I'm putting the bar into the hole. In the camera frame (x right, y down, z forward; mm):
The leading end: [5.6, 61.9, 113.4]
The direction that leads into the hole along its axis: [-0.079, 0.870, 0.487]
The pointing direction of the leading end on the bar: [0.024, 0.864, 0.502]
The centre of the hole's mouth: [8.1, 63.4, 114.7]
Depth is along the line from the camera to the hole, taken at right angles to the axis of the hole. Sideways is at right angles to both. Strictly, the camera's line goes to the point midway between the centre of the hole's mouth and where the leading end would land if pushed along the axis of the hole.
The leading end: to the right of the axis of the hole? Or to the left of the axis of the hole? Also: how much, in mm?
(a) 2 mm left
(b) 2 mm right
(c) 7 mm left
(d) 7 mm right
a
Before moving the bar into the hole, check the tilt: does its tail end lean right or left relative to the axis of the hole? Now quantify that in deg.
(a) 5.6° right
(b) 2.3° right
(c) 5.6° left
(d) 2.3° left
c
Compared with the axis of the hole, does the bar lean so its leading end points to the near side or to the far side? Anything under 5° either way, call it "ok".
ok
